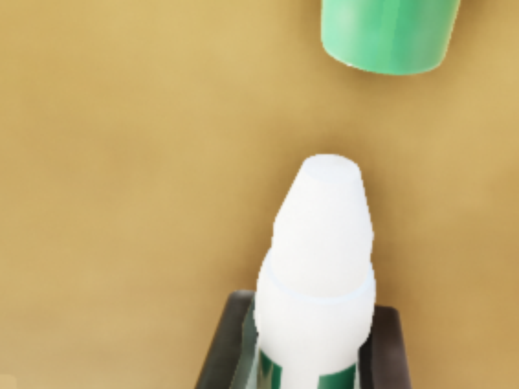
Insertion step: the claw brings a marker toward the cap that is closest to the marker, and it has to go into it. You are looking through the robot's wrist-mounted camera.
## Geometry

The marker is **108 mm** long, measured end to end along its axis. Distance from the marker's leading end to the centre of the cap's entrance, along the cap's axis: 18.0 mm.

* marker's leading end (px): [331, 168]
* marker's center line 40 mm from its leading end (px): [303, 385]
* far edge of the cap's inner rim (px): [383, 28]
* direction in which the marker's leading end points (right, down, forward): [0.10, -0.93, -0.35]
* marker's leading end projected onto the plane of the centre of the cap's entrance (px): [346, 50]
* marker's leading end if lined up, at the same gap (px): [365, 163]
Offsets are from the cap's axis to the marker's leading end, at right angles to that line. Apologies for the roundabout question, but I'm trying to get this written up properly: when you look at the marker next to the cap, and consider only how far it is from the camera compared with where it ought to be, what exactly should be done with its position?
Move it farther from the camera
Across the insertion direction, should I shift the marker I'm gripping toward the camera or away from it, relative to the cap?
I should shift it away from the camera.
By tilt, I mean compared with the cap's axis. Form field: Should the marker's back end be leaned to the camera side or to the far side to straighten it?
The back end should be leaned 4° to the far side.
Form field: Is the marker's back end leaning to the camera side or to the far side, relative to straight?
The back end leans 4° to the camera side.
